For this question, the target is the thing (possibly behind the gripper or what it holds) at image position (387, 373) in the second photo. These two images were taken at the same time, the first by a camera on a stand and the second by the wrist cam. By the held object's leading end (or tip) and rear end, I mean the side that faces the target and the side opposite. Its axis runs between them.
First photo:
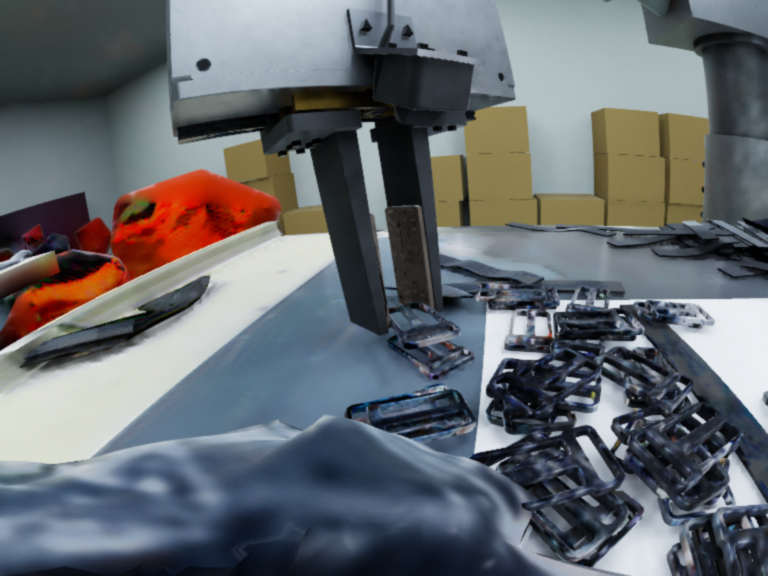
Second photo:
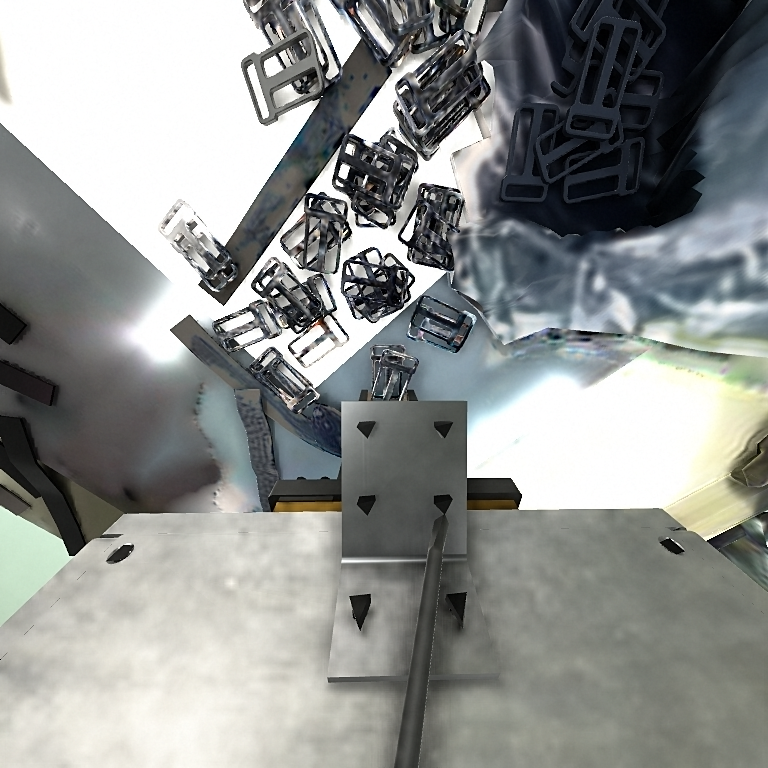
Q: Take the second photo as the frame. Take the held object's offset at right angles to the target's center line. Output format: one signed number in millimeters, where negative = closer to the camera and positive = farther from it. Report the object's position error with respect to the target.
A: 2.4

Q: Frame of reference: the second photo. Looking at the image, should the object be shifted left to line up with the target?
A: Yes

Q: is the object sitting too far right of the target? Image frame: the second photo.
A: yes
